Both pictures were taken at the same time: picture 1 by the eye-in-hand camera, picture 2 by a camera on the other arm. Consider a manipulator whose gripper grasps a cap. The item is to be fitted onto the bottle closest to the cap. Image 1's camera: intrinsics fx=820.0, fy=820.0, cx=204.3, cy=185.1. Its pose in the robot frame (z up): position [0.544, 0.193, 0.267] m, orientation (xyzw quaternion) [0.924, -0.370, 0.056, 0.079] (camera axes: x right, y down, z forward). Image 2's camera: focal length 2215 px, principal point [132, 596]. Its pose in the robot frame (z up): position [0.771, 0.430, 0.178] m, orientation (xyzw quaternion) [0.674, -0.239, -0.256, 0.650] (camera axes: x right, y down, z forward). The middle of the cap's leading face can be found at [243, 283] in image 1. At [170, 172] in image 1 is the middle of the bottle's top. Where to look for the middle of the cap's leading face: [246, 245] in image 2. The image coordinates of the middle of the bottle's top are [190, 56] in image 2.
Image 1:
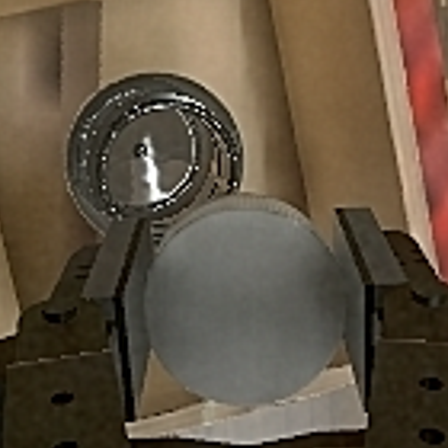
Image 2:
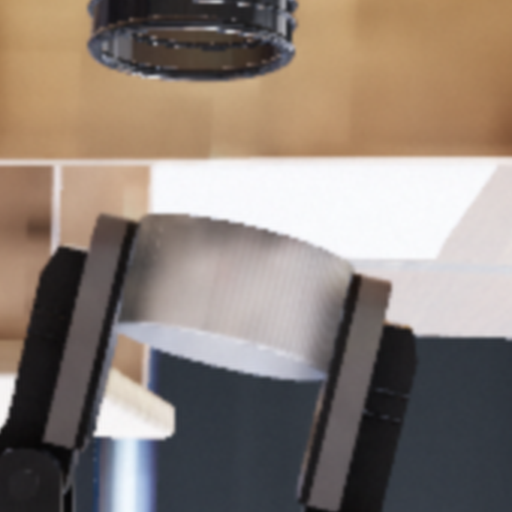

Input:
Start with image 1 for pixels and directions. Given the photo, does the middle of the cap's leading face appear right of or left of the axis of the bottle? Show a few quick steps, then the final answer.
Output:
Leading end at [243, 283], bottle at [170, 172]
Gap along the axis ≈ 25.5 mm
Pushed straight on, it lands at [220, 259]
Its miss has a component of 50.0 px right
Scale that way ≈ 4.36 px/mm
Offset = 50.0 / 4.36 = 11.5 mm
So: Right

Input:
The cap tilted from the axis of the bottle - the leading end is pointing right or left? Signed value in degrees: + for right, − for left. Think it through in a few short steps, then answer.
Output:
Leading end at [243, 283]
10 mm back along its center line: [243, 296]
If it were straight, that would be at [254, 295]
The difference has a component of 10.5 px left
At about 5.24 px/mm, that's 10.5 / 5.24 = 2.0 mm
Its back end leans asin(2.0 / 10) = 12° that way, so its leading end points right
So: +12

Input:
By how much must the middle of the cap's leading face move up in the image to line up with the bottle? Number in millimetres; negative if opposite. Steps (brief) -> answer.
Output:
Leading end at [243, 283], bottle at [170, 172]
Gap along the axis ≈ 25.5 mm
Pushed straight on, it lands at [220, 259]
Its miss has a component of 87.8 px down in the image
Scale that way ≈ 4.36 px/mm
Offset = 87.8 / 4.36 = 20.1 mm
So: +20.1
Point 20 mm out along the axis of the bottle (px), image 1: [182, 181]
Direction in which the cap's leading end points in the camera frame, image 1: [0.04, -0.12, 0.99]
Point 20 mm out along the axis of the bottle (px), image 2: [186, 183]
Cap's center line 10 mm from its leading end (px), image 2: [232, 303]
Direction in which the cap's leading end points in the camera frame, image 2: [0.23, -0.97, 0.01]
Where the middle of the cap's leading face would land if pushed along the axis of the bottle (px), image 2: [252, 91]
